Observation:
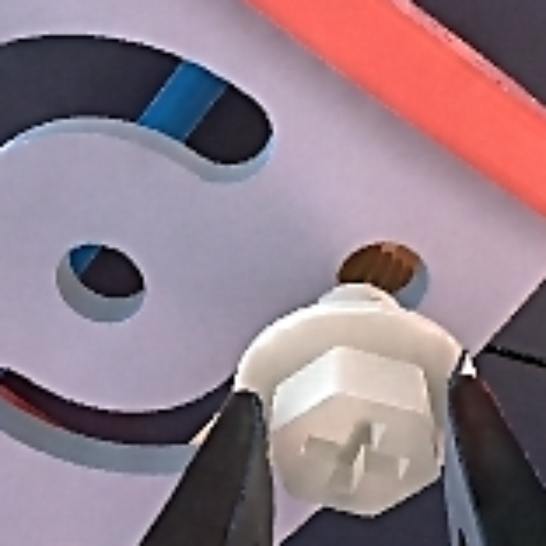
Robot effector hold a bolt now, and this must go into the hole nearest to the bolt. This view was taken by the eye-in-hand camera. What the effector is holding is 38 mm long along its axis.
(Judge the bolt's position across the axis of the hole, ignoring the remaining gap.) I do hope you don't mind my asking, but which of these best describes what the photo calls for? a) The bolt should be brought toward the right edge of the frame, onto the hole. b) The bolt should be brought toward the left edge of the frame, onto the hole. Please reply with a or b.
a
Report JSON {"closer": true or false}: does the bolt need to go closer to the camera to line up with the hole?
{"closer": true}
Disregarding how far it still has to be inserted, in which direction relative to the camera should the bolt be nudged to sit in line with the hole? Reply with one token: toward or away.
toward
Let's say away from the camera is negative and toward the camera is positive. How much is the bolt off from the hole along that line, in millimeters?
-4 mm
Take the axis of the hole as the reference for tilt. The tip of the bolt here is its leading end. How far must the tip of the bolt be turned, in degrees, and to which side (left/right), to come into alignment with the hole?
5 degrees, left
